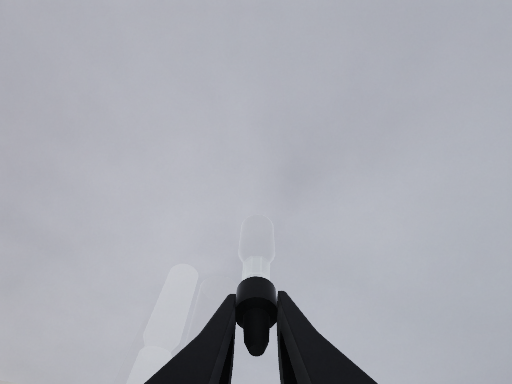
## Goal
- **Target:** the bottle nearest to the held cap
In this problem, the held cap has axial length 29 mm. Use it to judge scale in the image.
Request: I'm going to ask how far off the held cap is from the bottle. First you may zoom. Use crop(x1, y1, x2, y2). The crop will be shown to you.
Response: crop(180, 224, 340, 384)
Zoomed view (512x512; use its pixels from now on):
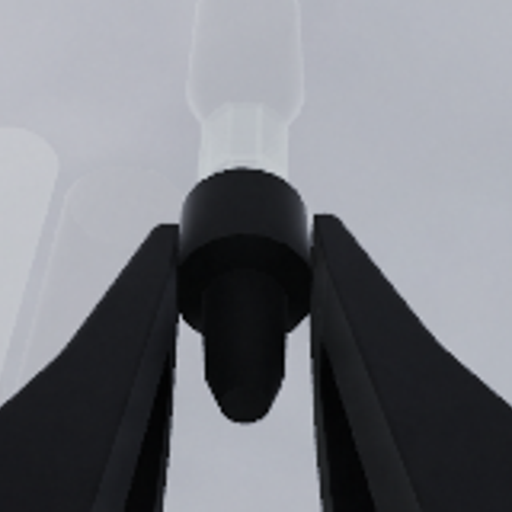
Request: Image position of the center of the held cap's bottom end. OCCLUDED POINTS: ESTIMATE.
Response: [243, 220]
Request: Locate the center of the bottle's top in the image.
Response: [242, 186]
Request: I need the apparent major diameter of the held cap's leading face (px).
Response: 128 px
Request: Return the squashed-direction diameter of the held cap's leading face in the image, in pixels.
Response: 103 px
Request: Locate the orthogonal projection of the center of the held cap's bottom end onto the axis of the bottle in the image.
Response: [241, 208]
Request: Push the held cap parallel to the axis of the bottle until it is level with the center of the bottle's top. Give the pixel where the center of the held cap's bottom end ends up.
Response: [244, 197]
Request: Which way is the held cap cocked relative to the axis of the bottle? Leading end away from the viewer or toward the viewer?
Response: away
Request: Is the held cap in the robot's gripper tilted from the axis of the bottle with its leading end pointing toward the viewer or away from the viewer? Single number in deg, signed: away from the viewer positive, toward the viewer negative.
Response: 10
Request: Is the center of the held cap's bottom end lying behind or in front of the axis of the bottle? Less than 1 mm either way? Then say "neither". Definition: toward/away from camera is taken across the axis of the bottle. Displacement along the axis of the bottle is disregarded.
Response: behind
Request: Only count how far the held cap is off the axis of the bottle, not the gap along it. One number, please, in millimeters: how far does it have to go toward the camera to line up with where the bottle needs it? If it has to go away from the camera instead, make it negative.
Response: +2.4 mm
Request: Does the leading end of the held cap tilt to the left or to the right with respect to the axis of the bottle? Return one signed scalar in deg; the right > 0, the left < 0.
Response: -1
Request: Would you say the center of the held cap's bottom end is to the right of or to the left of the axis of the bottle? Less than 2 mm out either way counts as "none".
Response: none
